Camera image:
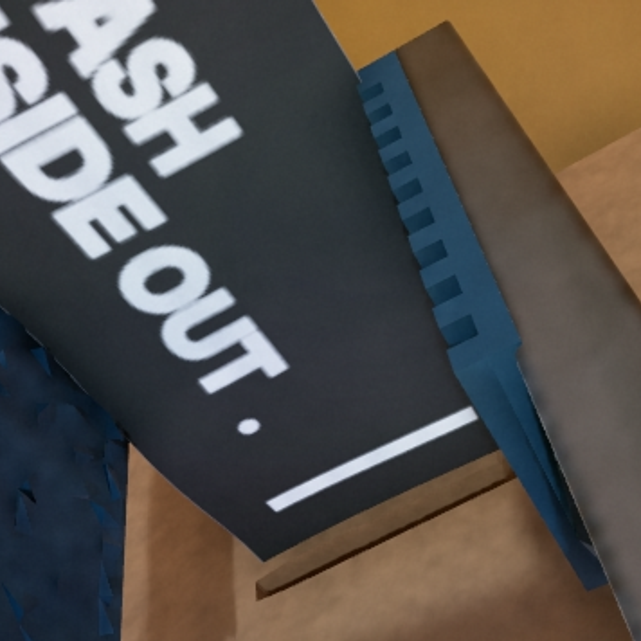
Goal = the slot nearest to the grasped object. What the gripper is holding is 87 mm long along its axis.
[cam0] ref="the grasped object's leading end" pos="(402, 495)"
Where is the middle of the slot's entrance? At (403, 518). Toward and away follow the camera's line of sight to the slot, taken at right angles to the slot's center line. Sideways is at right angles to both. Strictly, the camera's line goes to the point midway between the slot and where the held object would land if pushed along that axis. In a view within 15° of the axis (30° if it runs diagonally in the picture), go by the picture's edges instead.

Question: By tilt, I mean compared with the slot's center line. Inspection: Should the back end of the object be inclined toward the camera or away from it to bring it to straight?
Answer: The back end should be inclined 4° away from the camera.
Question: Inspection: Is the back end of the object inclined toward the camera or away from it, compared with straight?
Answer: The back end is inclined 4° toward the camera.
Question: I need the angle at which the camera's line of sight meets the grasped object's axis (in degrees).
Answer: 40 degrees
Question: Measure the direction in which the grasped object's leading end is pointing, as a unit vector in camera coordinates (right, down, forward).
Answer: [0.46, 0.58, 0.67]
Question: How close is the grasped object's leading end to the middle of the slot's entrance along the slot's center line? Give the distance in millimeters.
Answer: 3.8 mm
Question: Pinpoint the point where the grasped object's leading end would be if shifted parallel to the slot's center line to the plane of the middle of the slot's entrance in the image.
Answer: (415, 512)
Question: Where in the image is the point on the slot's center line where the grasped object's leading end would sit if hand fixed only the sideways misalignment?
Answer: (389, 501)
